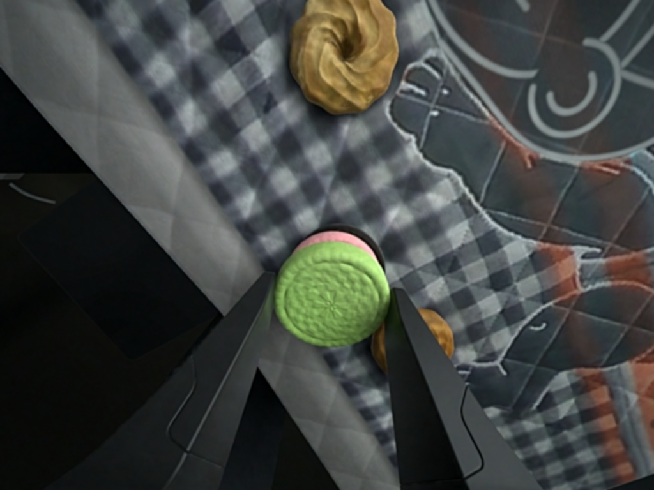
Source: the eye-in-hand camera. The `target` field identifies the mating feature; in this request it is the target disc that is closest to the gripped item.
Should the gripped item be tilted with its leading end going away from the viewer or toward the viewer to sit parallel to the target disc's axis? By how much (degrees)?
Away, 8.0°
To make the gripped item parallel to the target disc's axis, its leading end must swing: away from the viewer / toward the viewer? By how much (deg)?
Away, 8.0°
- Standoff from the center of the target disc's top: 3.4 mm
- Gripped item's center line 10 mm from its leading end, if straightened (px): (331, 301)
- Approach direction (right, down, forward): [0.02, -0.27, 0.96]
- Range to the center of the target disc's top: 10.3 cm
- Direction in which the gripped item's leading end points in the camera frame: [0.02, -0.40, 0.91]
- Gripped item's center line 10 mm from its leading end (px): (331, 305)
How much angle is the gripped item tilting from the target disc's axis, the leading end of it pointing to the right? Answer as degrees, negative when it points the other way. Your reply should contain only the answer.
0.0
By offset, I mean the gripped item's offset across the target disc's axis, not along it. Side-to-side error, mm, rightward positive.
-0.6 mm
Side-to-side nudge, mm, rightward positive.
0.6 mm
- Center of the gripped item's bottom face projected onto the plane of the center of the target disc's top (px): (331, 285)
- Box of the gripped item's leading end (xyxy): [277, 239, 385, 330]
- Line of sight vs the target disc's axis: 24.7°
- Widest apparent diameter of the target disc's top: 96 px
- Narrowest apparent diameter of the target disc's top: 88 px
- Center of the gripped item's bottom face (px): (331, 289)
